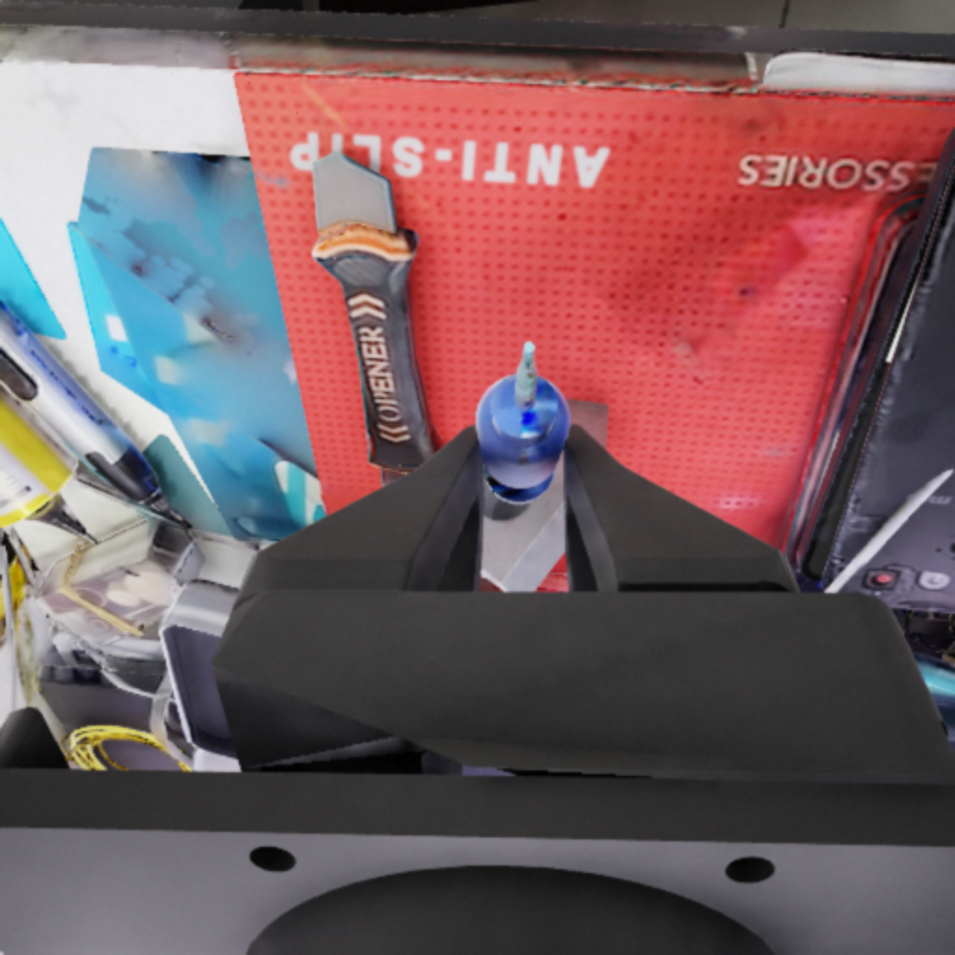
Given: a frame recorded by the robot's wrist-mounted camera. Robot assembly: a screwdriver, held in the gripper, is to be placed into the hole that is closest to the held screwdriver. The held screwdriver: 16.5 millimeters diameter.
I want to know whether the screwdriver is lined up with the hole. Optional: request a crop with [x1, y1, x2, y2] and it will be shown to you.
[390, 210, 730, 550]
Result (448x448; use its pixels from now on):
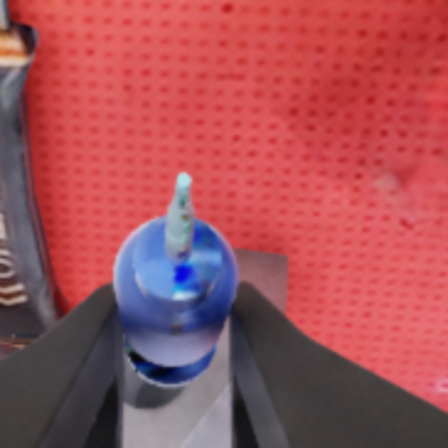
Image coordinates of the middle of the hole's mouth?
[149, 368]
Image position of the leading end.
[170, 343]
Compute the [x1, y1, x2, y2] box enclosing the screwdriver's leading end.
[125, 299, 214, 387]
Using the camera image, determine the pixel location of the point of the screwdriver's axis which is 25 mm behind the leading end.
[171, 324]
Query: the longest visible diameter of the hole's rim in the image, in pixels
86
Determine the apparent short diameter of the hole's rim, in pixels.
78
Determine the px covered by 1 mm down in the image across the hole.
4.7
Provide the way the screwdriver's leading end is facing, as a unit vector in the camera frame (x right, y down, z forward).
[0.04, 0.11, 0.99]
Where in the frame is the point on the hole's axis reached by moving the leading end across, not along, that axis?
[126, 336]
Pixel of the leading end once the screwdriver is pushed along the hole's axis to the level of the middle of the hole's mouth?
[189, 375]
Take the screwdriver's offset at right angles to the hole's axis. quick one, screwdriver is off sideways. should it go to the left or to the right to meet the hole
to the left
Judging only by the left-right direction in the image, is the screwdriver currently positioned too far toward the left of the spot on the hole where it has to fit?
No
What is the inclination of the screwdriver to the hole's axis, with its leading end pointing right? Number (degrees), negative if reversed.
-12.2
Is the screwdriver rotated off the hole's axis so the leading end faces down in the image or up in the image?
up
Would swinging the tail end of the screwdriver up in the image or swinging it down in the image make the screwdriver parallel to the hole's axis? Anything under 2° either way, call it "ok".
up
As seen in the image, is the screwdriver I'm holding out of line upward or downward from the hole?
downward
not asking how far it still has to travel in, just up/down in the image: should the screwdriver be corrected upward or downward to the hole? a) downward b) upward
b
